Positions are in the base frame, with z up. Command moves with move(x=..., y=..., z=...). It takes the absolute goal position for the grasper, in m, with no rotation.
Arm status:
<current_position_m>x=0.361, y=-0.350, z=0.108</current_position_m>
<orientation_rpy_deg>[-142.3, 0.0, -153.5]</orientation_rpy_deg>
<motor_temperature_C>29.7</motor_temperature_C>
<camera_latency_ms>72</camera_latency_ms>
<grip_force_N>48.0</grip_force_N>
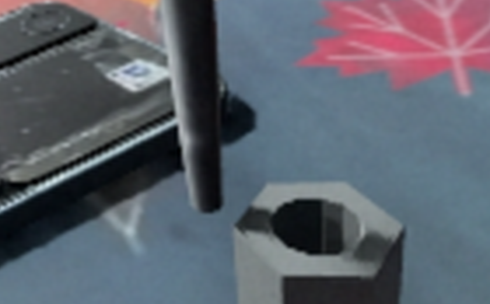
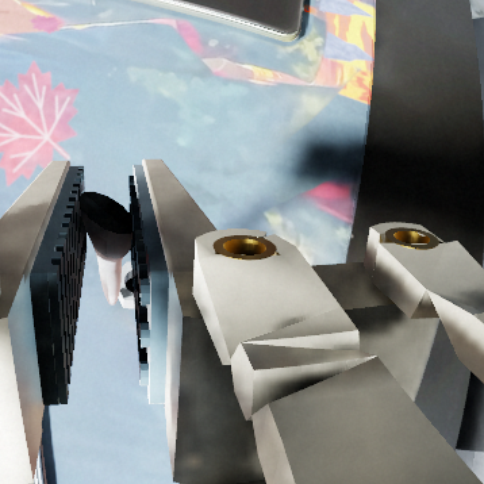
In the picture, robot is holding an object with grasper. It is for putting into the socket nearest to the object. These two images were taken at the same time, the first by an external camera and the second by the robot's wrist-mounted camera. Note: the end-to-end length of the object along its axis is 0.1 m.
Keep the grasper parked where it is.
move(x=0.361, y=-0.350, z=0.108)

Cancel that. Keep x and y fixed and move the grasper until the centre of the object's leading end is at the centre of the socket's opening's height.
move(x=0.361, y=-0.350, z=0.107)

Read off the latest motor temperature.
29.7 C
